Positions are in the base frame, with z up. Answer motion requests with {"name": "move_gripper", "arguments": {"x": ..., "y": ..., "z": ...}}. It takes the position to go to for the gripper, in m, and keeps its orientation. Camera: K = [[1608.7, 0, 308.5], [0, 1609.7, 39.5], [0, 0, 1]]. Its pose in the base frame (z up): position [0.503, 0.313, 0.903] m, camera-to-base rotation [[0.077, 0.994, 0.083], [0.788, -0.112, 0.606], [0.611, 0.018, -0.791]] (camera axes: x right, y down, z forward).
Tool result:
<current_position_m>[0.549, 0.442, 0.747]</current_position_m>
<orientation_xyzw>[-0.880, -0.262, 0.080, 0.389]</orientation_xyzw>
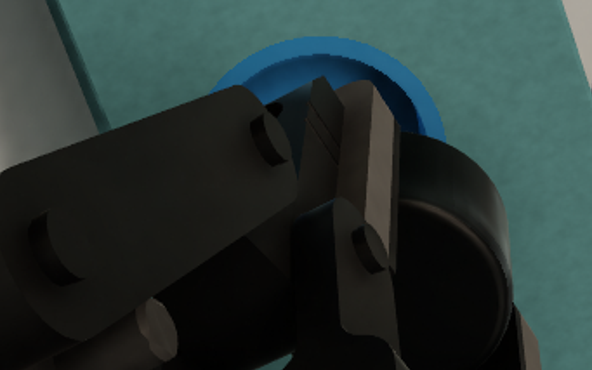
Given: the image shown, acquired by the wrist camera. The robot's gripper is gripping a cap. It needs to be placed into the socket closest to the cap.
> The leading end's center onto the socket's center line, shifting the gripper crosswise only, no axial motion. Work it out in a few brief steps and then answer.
Now at [0.549, 0.442, 0.747]
Move by [0.000, -0.006, -0.004]
x: 0.549 + 0.000 = 0.549
y: 0.442 - 0.006 = 0.436
z: 0.747 - 0.004 = 0.743
Final answer: {"name": "move_gripper", "arguments": {"x": 0.549, "y": 0.436, "z": 0.743}}
